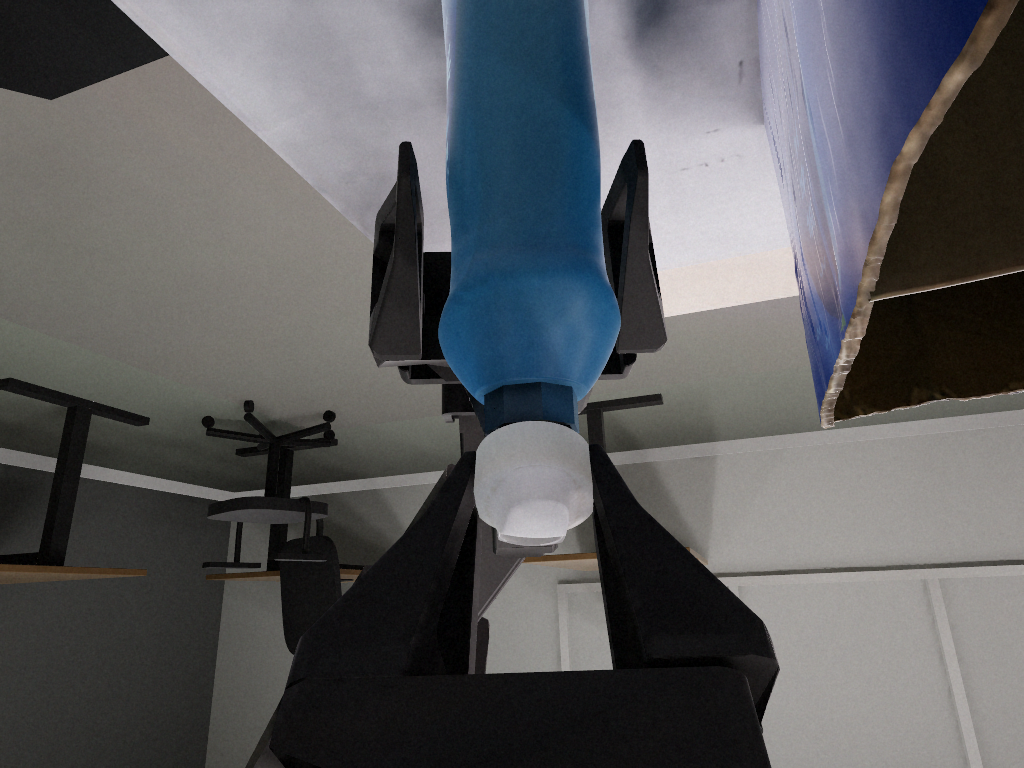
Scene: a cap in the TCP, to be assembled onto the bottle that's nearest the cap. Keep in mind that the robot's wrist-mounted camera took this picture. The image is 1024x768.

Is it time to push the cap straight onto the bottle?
Not yet. Swing the cap's rear end 26° to the far side, pivoting on its leading end. Then guide it straight on.
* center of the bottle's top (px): [532, 432]
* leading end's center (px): [533, 459]
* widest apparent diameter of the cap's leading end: 116 px
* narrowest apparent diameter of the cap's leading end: 72 px
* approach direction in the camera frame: [-0.03, -0.95, 0.32]
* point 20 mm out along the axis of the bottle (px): [535, 505]
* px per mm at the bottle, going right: 3.6
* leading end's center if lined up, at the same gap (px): [533, 459]
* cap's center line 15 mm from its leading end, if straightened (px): [536, 514]
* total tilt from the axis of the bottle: 26°
